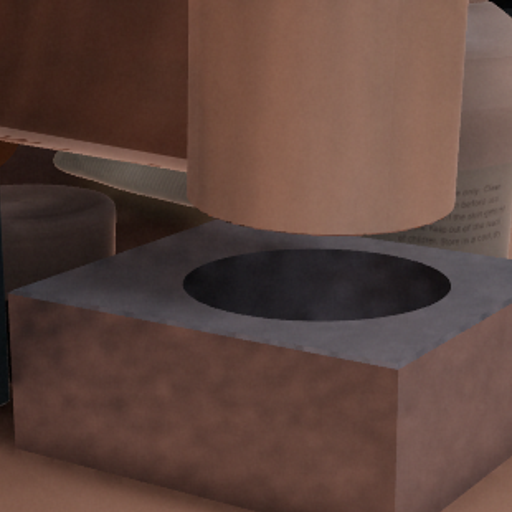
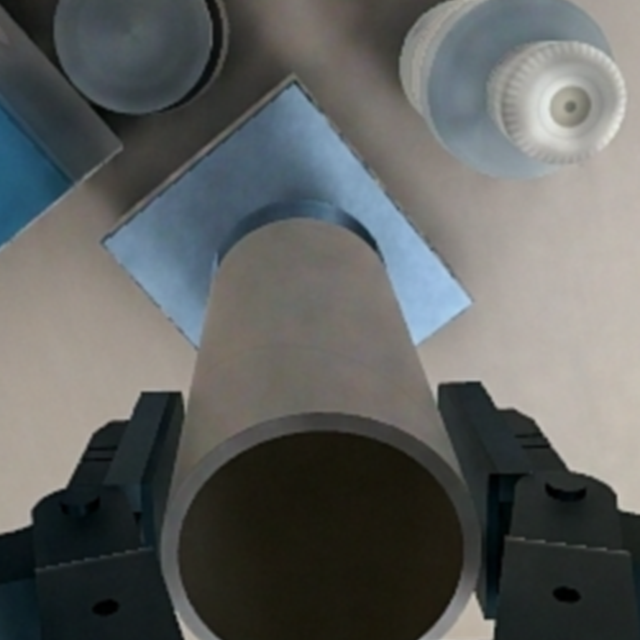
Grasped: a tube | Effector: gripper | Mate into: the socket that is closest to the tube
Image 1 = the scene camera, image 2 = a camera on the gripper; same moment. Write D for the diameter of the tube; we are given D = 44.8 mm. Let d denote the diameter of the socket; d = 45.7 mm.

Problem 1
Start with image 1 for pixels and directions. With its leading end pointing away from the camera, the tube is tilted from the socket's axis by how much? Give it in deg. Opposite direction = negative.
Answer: 3
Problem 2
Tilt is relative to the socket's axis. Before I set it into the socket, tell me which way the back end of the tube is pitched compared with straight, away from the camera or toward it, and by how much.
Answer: Toward the camera by 3°
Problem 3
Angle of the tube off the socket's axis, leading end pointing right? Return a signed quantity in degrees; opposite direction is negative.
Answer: -2
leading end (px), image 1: [320, 197]
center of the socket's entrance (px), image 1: [316, 282]
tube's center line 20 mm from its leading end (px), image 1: [325, 79]
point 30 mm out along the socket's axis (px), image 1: [317, 107]
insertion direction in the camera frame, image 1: [0.00, 0.96, 0.28]
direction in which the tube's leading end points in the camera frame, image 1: [-0.03, 0.95, 0.33]
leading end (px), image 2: [301, 307]
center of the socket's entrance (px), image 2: [298, 286]
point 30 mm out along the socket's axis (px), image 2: [300, 324]
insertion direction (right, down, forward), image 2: [0.01, -0.26, 0.97]
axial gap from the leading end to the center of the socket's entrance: 14.9 mm
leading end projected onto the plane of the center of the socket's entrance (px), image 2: [300, 289]
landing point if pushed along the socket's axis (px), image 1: [319, 283]
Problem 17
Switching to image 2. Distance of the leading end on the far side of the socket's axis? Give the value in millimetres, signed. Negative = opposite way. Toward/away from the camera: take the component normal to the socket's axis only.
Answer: 0.8
